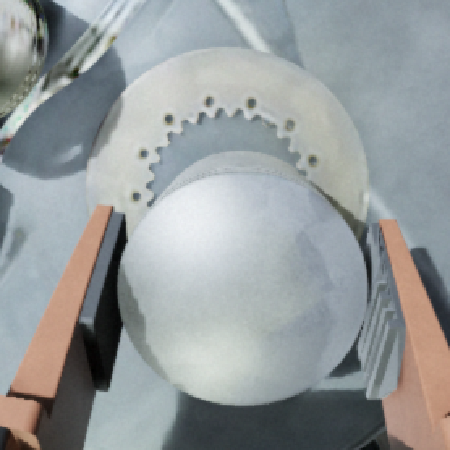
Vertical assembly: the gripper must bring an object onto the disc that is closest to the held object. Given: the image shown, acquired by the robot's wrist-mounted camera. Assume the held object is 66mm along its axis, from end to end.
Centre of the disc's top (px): (227, 189)
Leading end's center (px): (241, 238)
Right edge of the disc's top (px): (370, 188)
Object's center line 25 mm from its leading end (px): (241, 257)
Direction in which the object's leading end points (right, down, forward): [-0.07, 0.03, 1.00]
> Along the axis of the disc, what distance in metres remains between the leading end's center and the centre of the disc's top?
Unclear from nearly end-on: about 0.0000 to 0.0150 m. A look from the side would help.
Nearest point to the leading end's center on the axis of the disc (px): (226, 191)
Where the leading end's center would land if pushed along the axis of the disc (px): (240, 234)
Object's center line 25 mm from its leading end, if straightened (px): (242, 250)
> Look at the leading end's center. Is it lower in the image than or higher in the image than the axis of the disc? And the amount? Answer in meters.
0.0152 m lower
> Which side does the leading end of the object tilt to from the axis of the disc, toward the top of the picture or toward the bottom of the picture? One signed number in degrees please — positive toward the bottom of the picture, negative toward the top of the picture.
-5
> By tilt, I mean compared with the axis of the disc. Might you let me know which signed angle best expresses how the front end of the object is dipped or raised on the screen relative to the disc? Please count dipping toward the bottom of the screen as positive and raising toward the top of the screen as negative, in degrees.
-5°
